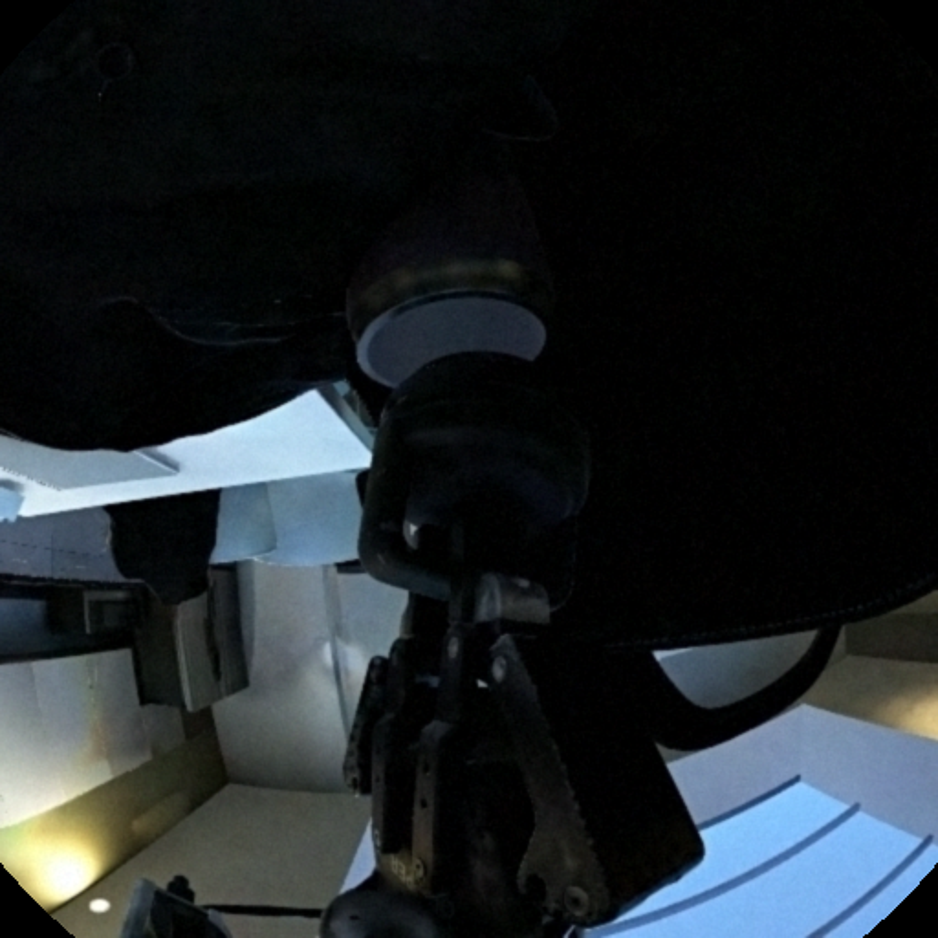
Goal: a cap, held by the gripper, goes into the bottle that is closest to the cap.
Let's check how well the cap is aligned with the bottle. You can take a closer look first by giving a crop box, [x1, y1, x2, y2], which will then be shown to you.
[290, 170, 660, 540]
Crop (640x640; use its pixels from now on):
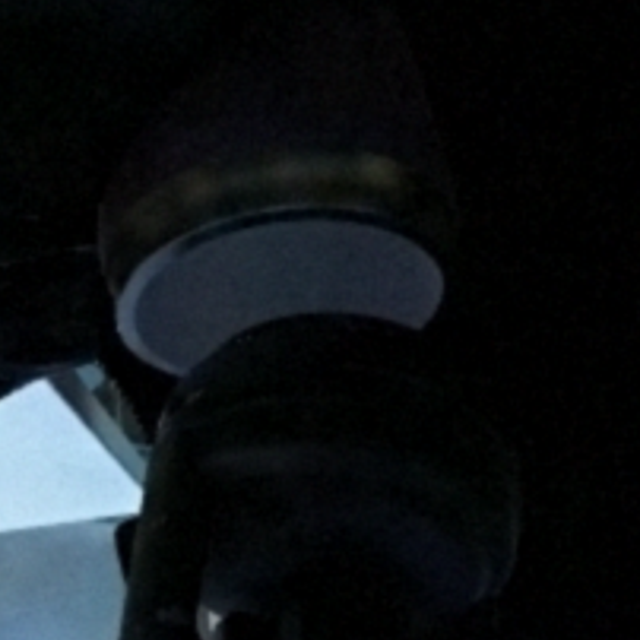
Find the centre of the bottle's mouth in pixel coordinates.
(289, 313)
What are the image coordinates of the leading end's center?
(340, 432)
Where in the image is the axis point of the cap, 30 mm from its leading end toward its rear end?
(328, 548)
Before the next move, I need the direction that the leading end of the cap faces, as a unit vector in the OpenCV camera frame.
[0.10, -0.83, 0.55]
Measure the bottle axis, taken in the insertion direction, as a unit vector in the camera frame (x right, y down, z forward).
[-0.13, -0.96, 0.24]
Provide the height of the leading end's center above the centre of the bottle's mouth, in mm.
28 mm
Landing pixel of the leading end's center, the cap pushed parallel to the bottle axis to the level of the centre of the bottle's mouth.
(323, 324)
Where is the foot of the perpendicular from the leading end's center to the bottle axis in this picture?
(304, 425)
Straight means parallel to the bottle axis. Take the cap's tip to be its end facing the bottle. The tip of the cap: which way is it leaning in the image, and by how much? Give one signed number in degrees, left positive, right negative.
-11°
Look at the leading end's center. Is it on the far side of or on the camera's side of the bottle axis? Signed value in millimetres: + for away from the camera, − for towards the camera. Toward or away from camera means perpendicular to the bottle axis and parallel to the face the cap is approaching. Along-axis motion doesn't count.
7
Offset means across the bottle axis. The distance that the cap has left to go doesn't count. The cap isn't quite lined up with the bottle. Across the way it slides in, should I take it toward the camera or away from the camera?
toward
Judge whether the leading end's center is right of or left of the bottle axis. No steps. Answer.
Right
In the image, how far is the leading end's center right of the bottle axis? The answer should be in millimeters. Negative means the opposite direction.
7
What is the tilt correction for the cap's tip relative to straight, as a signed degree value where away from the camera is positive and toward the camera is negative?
-21°
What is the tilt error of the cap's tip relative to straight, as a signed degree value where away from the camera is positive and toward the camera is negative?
+21°
